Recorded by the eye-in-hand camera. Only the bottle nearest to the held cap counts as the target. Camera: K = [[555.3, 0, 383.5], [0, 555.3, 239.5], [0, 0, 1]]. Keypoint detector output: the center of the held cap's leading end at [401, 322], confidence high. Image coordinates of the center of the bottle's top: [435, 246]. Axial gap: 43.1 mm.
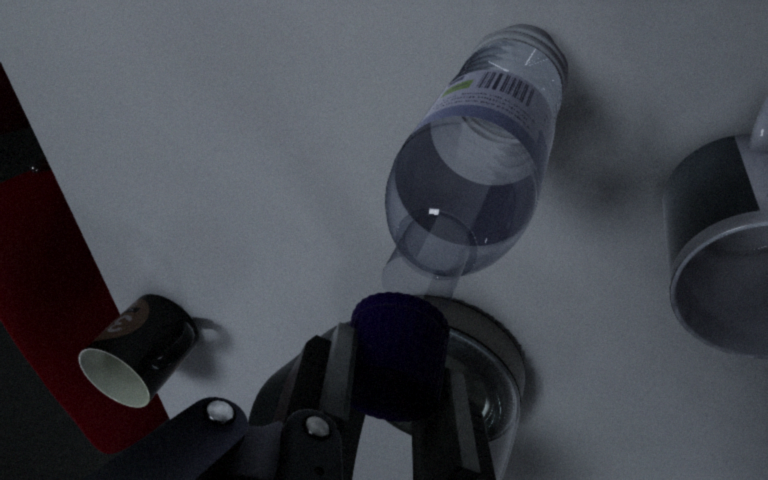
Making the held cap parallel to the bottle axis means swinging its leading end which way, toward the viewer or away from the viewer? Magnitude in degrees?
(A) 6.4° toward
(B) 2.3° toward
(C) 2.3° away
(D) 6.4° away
D
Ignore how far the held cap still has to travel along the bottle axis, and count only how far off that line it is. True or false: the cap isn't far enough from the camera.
True
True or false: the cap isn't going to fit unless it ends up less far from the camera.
False
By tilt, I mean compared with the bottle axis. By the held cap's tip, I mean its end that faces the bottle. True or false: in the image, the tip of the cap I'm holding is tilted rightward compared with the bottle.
False
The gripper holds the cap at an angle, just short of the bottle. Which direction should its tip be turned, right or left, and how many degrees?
Right, 10.3 degrees
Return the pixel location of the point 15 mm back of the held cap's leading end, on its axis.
[391, 365]
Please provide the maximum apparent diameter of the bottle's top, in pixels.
85
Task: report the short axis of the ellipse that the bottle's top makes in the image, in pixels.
66
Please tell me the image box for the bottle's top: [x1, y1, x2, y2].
[394, 210, 477, 280]
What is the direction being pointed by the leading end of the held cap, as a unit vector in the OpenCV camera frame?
[0.20, -0.70, 0.69]
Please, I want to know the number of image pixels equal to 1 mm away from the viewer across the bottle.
2.1
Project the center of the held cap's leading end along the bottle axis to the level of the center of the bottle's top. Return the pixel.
[438, 243]
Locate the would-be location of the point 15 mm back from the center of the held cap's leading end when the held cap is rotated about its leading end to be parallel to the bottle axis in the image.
[384, 358]
